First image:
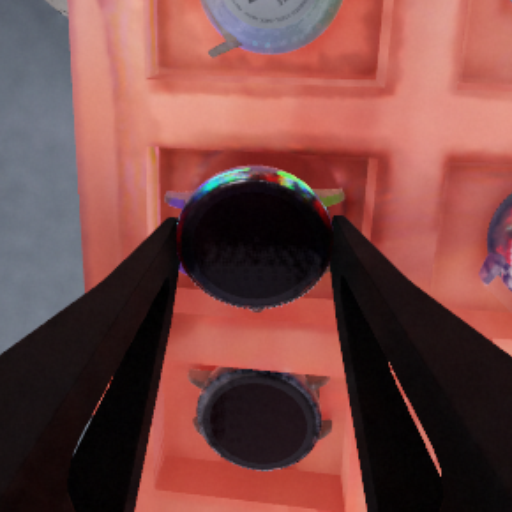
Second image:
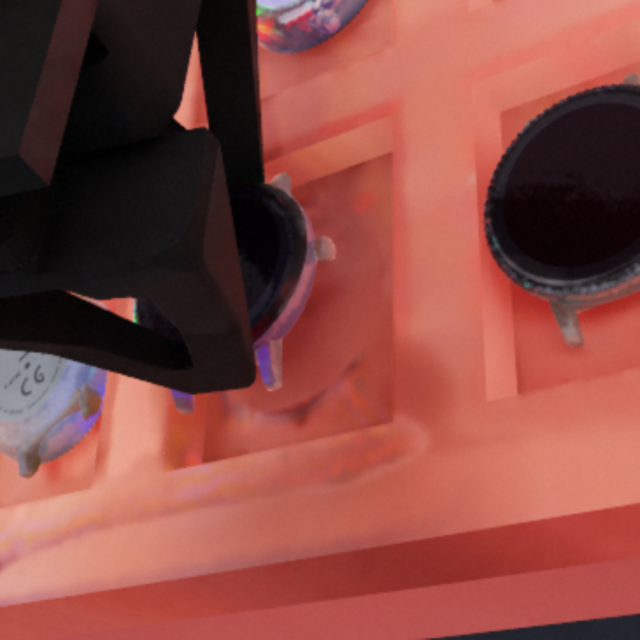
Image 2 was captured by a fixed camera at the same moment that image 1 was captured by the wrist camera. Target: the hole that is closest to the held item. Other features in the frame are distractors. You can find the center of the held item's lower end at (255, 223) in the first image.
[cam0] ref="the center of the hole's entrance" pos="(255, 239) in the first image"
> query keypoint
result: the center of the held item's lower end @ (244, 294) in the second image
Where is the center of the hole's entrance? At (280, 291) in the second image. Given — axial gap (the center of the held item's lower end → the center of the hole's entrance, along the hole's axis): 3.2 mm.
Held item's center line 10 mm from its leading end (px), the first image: (254, 245)
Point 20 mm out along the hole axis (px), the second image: (216, 251)
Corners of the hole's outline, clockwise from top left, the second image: (192, 190), (395, 111), (394, 423), (162, 477)
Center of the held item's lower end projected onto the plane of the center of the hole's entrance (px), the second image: (253, 300)
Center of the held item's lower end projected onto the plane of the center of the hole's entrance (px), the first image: (256, 217)

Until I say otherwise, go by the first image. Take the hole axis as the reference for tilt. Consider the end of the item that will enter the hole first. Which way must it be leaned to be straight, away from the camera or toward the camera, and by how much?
Away from the camera, 3°

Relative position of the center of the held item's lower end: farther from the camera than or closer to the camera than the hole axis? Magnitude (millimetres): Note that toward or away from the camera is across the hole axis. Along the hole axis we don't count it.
Closer, 6.9 mm

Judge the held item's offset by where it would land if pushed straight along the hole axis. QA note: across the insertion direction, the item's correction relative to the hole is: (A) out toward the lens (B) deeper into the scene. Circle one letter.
B

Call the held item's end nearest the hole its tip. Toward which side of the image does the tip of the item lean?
Left

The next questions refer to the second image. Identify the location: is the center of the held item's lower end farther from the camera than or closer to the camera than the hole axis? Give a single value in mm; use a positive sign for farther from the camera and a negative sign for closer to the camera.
5.4

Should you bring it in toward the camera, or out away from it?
In toward the camera

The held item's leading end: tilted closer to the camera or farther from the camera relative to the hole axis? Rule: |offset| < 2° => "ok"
ok
